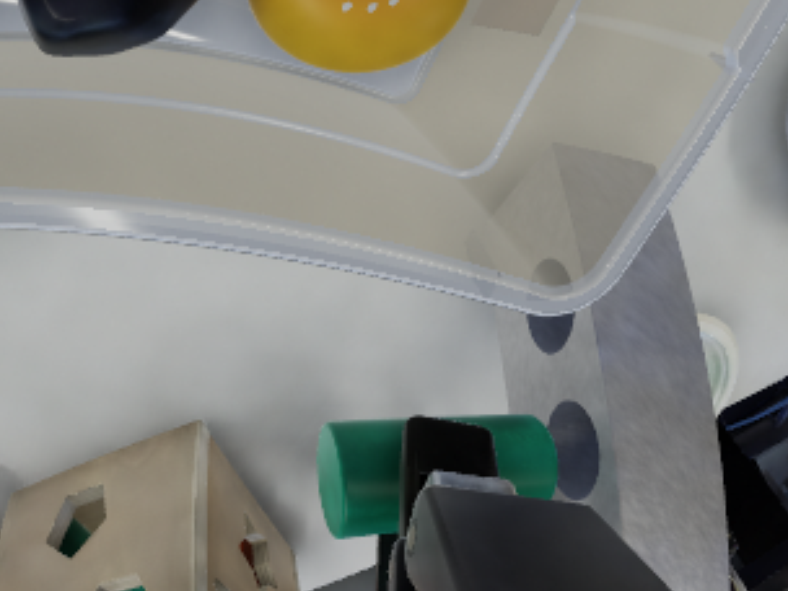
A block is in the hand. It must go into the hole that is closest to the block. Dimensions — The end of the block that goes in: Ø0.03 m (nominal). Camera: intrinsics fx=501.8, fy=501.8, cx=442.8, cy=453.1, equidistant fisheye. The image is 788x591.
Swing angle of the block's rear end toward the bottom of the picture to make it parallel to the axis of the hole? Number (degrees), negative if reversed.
2
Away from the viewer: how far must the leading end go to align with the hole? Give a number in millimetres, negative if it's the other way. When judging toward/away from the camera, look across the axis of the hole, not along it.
2
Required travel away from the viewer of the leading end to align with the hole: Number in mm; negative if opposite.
2
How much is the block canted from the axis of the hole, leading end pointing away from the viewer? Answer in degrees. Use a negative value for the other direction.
8
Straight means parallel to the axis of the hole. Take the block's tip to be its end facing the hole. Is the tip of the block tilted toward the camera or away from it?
away
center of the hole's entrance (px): [570, 450]
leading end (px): [529, 463]
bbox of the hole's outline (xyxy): [546, 400, 599, 500]
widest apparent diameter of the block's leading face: 99 px
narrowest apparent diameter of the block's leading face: 57 px
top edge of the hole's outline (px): [564, 400]
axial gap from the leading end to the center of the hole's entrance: 16 mm
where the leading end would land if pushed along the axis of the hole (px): [575, 457]
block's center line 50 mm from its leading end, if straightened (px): [362, 484]
